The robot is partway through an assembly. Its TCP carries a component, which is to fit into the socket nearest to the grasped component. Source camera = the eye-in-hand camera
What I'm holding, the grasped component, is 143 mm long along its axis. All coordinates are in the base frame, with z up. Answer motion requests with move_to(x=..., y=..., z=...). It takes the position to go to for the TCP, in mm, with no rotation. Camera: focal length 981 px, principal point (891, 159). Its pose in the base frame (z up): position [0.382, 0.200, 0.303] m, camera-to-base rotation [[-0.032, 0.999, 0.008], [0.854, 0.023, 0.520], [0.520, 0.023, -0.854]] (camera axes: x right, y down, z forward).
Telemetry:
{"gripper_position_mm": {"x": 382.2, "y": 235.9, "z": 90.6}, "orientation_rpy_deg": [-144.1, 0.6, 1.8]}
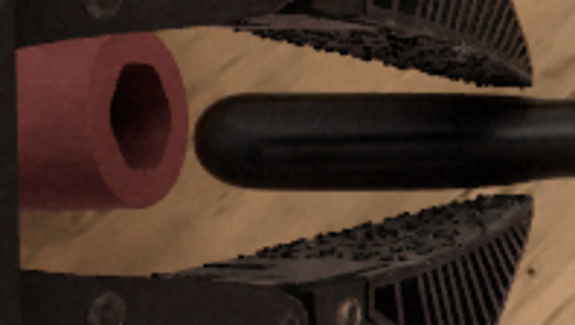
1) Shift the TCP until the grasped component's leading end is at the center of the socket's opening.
move_to(x=378.0, y=225.9, z=78.1)
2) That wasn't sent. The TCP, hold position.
move_to(x=382.2, y=235.9, z=90.6)
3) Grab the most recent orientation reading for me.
[-144.1, 0.6, 1.8]
